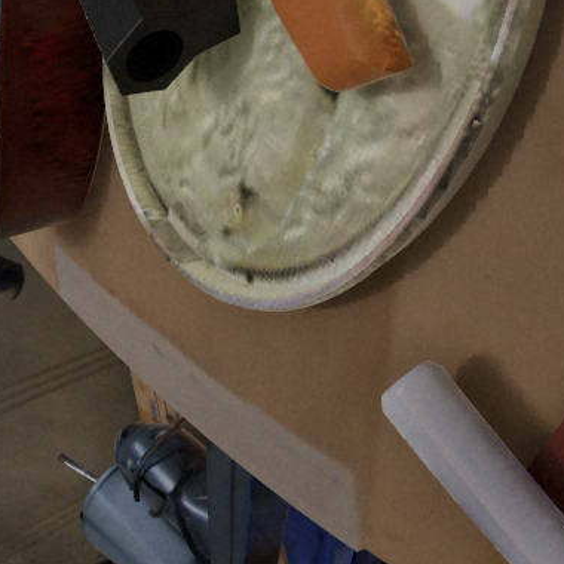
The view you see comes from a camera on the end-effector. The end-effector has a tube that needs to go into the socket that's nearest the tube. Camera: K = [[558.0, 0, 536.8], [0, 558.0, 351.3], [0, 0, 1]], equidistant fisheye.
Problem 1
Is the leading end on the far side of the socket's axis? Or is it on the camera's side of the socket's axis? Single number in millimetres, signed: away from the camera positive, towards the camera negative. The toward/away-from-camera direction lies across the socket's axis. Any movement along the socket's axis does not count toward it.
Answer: +4.3
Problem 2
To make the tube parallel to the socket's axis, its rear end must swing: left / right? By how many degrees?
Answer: Left, 1°
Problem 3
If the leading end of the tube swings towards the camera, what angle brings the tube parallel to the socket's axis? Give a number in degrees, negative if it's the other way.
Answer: -1
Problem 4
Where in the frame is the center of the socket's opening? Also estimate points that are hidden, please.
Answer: (154, 56)
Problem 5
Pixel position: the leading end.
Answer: (404, 378)
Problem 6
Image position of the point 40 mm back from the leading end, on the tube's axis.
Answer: (547, 552)
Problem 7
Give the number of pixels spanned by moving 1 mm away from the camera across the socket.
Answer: 3.0
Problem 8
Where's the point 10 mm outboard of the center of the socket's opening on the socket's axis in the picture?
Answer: (168, 82)
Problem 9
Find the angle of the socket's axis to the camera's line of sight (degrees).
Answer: 42°
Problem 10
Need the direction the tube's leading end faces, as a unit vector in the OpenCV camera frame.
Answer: [-0.62, -0.78, -0.01]
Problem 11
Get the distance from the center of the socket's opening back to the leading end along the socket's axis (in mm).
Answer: 91.6 mm
